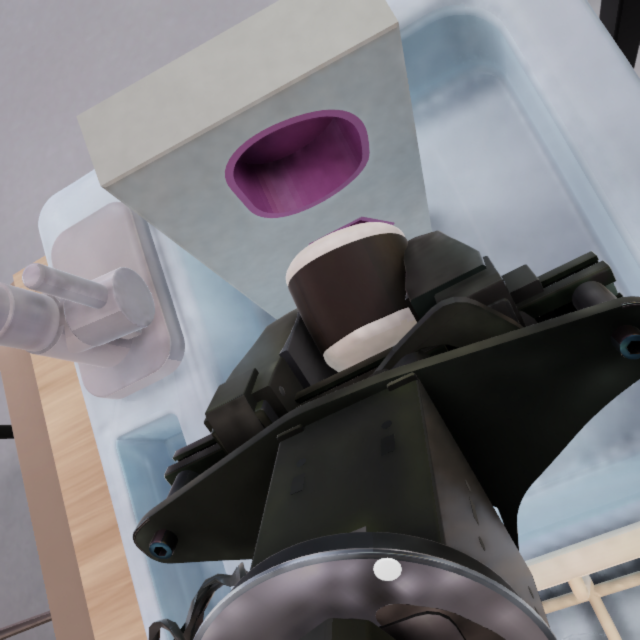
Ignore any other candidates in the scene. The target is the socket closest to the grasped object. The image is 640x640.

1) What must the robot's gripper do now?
Move the grasped object 2 mm away from the viewer. Then slide it straight in.
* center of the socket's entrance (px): (299, 168)
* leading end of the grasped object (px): (339, 251)
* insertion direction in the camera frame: [-0.39, -0.87, 0.31]
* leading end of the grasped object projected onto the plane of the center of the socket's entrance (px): (297, 165)
